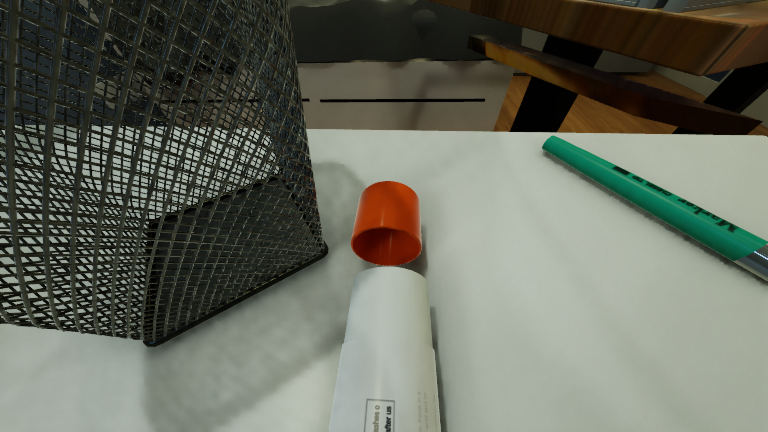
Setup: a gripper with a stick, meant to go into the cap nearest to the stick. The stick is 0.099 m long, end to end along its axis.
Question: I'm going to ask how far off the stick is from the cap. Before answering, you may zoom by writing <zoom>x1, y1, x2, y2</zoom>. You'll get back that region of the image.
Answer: <zoom>240, 132, 540, 432</zoom>
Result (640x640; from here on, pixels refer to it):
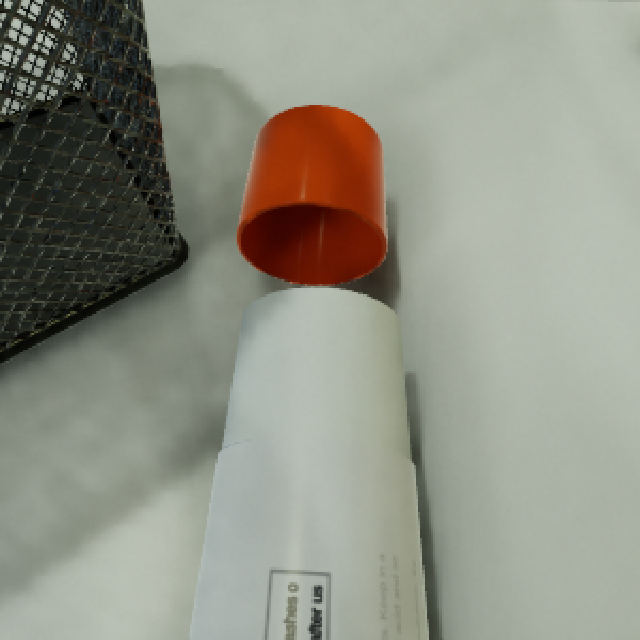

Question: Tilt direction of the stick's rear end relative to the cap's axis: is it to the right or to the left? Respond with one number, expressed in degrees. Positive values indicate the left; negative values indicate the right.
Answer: -1

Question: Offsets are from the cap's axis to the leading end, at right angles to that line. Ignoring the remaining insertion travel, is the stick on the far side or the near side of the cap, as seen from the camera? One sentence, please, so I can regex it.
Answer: It is on the near side.

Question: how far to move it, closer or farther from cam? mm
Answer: farther, 2 mm
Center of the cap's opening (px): [311, 248]
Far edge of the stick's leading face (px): [317, 359]
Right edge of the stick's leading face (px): [399, 332]
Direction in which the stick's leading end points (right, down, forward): [0.06, -0.74, 0.67]
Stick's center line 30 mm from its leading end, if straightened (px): [307, 570]
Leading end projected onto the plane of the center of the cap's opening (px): [325, 244]
